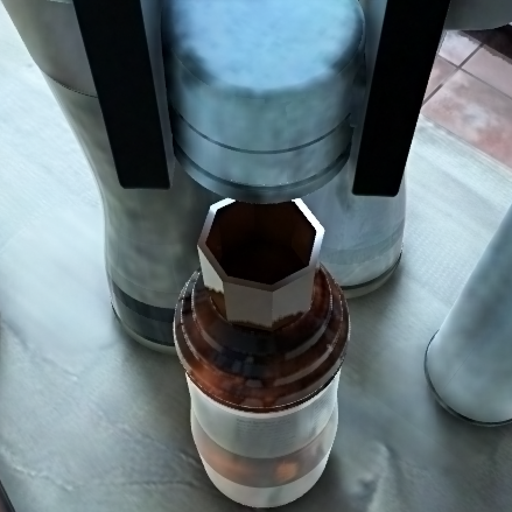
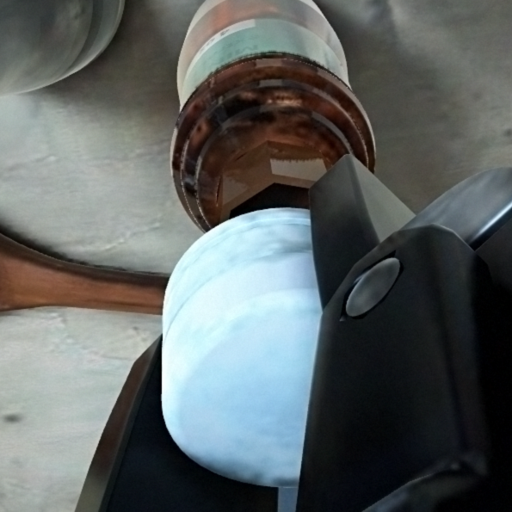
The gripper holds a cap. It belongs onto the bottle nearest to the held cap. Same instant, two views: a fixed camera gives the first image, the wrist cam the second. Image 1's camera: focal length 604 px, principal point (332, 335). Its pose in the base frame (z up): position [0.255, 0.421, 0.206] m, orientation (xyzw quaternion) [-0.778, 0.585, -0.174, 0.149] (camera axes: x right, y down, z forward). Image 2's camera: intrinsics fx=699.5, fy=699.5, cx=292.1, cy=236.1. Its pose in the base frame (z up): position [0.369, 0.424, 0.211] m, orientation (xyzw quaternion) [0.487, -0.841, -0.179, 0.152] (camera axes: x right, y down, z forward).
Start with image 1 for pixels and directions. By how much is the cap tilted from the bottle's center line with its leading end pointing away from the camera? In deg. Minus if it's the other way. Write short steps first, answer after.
Leading end at (262, 128)
20 mm back along its center line: (264, 18)
If it were straight, that would be at (261, 14)
The difference has a component of 4.1 px toward the camera
At about 5.19 px/mm, that's 4.1 / 5.19 = 0.8 mm
Its back end leans asin(0.8 / 20) = 2° that way, so its leading end points away from the camera
Answer: 2
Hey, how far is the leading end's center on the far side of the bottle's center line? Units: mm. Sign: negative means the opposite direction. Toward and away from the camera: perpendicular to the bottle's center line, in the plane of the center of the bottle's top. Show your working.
Image 1: leading end at (262, 128), bottle at (261, 237)
Image 2: leading end at (279, 306), bottle at (286, 242)
Let g be the gap along the axis, d the offset away from image 1's camera, and s the offset to the right in image 1
s ≈ 0.4 mm
In image 1 it looks 17.1 mm out along the axis: 0.57 g + 0.82 d = 17.1
In image 2 it looks 8.1 mm out along the axis: 0.46 g - 0.69 d - 0.56 s = 8.1
Solving: g = 24.2 mm, d = 4.1 mm
Answer: 4.1
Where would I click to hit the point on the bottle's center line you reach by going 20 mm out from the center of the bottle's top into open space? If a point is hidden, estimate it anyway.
(260, 165)
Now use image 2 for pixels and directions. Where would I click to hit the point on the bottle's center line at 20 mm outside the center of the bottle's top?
(297, 309)
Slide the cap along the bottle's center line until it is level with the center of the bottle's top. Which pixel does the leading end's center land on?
(269, 226)
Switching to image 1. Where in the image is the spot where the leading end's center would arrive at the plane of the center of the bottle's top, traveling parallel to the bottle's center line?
(263, 219)
